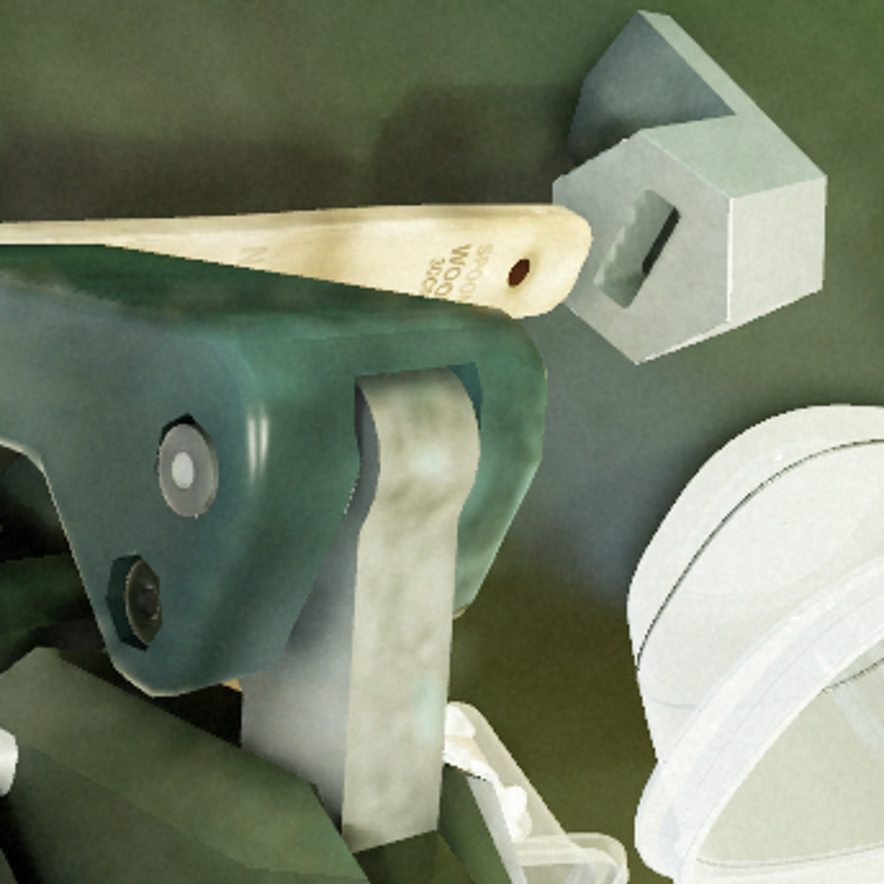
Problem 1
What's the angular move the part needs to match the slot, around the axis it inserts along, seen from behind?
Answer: 8 degrees clockwise

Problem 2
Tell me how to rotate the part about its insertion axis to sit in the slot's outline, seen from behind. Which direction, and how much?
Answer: Clockwise, 8 degrees

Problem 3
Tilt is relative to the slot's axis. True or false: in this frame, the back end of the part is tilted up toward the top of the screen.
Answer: True

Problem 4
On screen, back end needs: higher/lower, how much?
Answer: Lower, 6°

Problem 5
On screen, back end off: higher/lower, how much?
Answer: Higher, 6°

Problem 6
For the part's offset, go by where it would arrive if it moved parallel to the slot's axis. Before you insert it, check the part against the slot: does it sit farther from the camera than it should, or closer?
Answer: Farther
